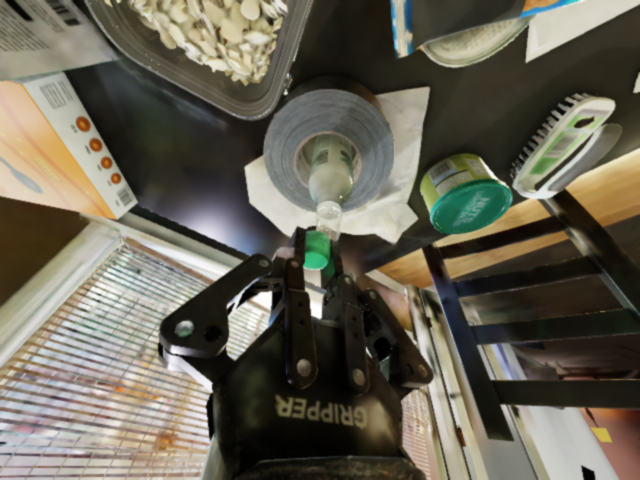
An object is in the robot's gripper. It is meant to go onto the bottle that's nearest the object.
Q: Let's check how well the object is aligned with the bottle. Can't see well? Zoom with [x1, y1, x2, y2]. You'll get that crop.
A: [270, 180, 370, 280]
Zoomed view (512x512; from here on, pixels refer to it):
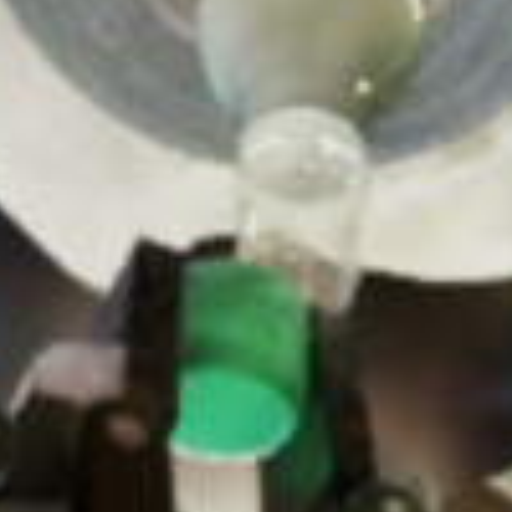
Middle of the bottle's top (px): (294, 282)
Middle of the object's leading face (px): (229, 311)
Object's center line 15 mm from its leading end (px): (220, 386)
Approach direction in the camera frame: [0.07, -0.77, 0.64]
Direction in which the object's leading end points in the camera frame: [0.07, -0.77, 0.64]
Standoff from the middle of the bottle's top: 5 mm
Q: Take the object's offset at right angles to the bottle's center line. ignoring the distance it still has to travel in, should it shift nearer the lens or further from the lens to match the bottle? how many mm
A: nearer the lens, 3 mm
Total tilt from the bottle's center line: 0°
